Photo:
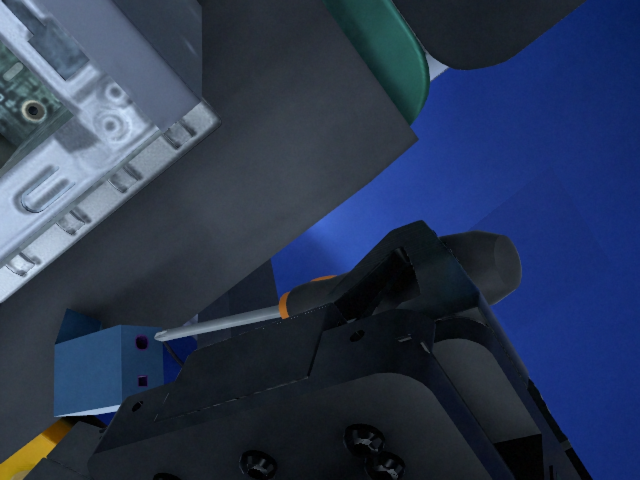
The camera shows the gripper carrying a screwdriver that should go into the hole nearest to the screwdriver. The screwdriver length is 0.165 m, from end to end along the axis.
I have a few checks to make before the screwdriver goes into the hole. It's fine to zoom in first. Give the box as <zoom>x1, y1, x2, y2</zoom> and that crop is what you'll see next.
<zoom>100, 300, 200, 400</zoom>
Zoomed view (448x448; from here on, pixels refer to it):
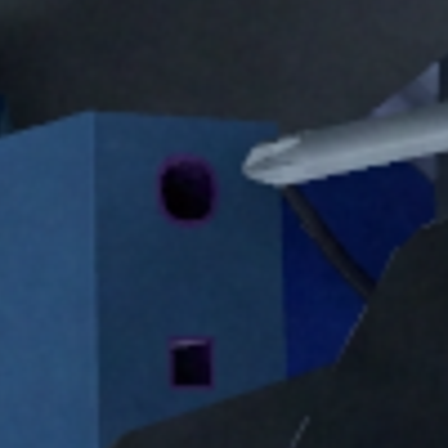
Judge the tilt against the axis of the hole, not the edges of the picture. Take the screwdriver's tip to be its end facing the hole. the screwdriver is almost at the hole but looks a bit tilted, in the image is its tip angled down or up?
its tip is angled up.
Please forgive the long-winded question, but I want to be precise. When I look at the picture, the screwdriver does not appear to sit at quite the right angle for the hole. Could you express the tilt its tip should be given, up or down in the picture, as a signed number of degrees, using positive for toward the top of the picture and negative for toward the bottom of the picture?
-2°
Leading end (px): (248, 168)
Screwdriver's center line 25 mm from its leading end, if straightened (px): (416, 122)
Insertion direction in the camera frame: [-0.75, 0.25, 0.62]
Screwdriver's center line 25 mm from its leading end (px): (413, 133)
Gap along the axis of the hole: 10.7 mm
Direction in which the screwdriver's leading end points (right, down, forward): [-0.74, 0.22, 0.64]
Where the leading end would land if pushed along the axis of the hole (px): (181, 186)
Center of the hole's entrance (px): (187, 190)
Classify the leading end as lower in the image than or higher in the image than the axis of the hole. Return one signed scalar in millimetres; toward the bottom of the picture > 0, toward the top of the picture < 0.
-0.6
